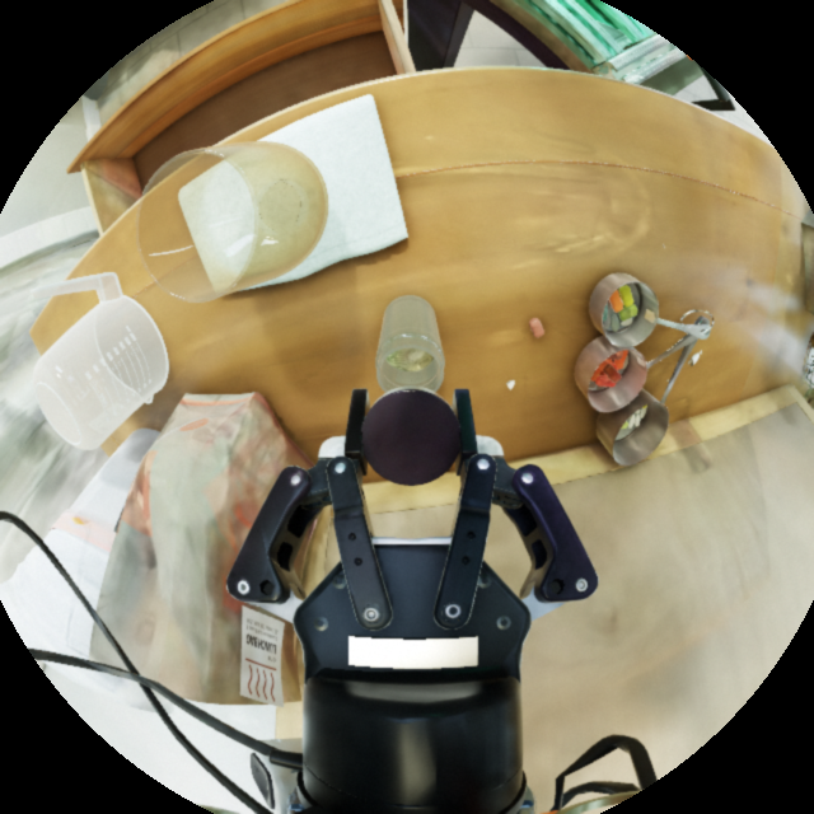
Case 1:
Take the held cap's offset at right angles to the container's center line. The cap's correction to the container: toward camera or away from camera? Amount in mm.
Toward camera, 4.9 mm.

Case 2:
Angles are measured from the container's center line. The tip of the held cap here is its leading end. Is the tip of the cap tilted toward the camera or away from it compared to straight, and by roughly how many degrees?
Away from the camera, 27°

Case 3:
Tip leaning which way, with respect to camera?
Away from the camera.
